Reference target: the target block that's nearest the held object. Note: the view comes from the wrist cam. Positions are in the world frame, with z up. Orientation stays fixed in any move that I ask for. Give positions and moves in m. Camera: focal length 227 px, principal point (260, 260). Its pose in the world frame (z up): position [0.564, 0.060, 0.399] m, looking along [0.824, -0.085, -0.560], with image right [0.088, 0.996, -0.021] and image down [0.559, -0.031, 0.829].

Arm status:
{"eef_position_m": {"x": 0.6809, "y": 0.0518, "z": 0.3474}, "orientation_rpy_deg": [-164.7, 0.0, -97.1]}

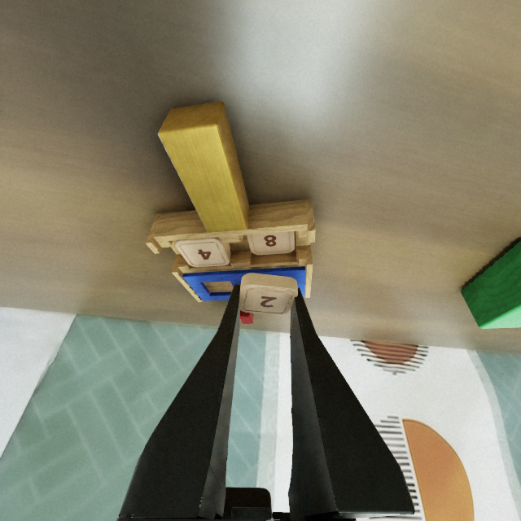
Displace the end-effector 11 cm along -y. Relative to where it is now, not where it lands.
{"x": 0.0000, "y": -0.1100, "z": 0.0000}
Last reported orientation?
[-164.7, 0.0, -97.1]
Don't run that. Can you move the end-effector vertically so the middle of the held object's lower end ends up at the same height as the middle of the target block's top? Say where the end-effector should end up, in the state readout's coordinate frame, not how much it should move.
{"x": 0.6809, "y": 0.0518, "z": 0.3157}
